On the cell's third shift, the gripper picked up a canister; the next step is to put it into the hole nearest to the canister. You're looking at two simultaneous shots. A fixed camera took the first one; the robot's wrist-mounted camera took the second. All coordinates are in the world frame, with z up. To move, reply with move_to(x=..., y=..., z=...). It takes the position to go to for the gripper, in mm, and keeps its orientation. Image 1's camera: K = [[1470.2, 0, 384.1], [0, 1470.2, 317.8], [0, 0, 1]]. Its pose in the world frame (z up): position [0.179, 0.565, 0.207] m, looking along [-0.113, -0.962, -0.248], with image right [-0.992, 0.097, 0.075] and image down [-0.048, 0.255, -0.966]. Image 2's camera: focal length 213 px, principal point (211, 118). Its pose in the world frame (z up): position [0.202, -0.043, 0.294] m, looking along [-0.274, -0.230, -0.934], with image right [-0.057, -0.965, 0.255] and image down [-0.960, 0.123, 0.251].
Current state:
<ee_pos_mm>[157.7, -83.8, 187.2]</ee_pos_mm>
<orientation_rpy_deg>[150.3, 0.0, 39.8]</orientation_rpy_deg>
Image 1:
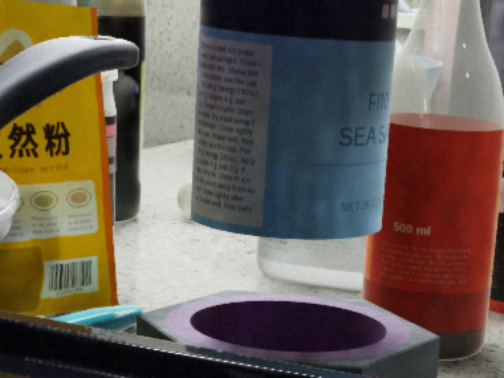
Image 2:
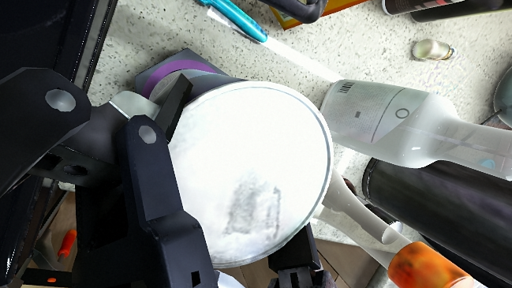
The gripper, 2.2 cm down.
move_to(x=157.7, y=-83.8, z=165.2)
